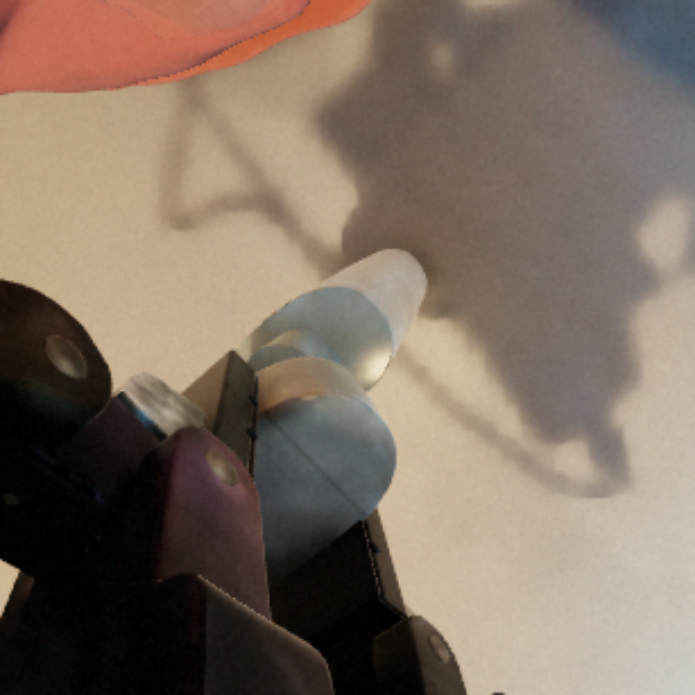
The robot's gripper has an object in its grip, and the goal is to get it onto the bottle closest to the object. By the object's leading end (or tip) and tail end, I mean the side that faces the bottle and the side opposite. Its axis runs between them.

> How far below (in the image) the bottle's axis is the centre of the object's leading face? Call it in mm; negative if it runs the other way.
+9
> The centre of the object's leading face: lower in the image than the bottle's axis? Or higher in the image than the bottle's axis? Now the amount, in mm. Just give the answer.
9 mm lower
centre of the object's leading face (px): [263, 455]
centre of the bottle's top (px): [282, 386]
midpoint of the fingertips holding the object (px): [263, 458]
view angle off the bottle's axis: 27 degrees
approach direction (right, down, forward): [0.36, -0.11, 0.93]
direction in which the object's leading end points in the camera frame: [-0.03, -0.09, 1.00]
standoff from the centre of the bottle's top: 14 mm
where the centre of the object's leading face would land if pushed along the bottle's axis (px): [286, 427]
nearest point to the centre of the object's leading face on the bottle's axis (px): [257, 410]
